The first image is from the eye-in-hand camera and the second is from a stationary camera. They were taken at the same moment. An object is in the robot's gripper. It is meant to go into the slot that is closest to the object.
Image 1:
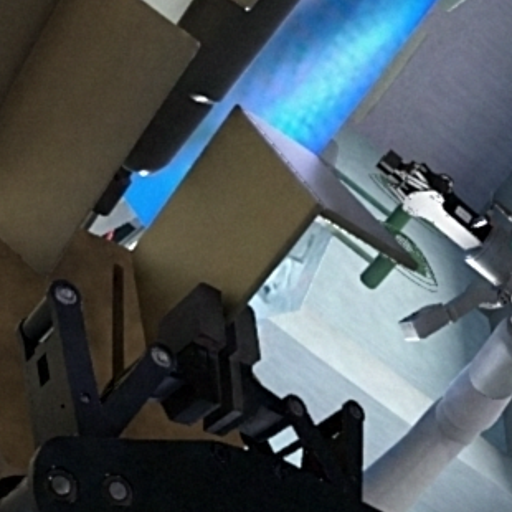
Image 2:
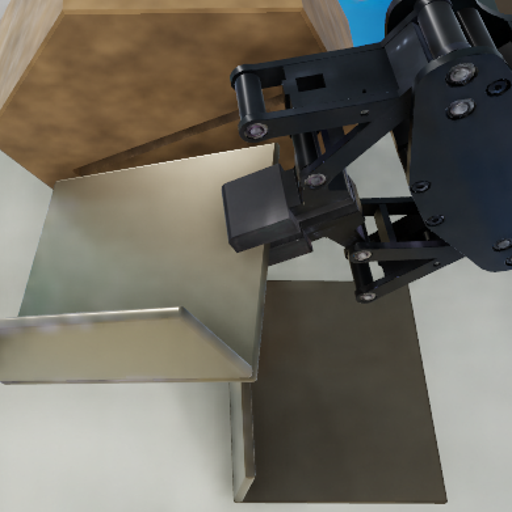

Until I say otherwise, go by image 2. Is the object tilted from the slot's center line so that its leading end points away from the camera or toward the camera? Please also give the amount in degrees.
toward, 1°

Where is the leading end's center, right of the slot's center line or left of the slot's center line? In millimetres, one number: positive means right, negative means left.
-6.6

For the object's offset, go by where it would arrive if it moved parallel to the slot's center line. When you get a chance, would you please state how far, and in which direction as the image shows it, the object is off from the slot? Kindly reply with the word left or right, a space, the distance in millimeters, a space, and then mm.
left 6.6 mm

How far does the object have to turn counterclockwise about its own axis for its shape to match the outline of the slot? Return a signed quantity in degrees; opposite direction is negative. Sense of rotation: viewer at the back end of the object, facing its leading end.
1

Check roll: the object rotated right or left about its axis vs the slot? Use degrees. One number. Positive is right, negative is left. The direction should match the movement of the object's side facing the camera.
1

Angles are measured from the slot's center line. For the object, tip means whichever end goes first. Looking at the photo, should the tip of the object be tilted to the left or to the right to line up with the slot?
To the left.

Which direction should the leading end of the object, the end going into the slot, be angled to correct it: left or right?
left

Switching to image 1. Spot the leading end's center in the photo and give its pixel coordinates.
(142, 316)

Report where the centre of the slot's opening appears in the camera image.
(118, 346)

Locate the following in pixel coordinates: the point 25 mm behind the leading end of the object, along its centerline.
(185, 260)

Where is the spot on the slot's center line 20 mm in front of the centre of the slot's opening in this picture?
(147, 308)

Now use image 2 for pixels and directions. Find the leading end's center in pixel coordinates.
(159, 164)

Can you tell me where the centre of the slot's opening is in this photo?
(179, 135)

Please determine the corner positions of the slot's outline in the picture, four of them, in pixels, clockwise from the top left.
(71, 170), (296, 88), (301, 96), (78, 176)

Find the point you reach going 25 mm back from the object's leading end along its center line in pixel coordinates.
(145, 234)

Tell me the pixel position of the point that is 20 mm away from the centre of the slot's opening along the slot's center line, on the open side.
(181, 188)

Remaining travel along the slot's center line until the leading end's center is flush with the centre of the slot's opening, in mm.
11.0 mm

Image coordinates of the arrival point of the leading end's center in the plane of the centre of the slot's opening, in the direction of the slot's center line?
(158, 135)

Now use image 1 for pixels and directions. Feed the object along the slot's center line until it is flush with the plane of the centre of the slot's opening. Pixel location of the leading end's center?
(127, 336)

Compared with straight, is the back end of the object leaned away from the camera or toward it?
Away from the camera

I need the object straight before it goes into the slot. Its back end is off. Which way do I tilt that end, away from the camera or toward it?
Toward the camera.
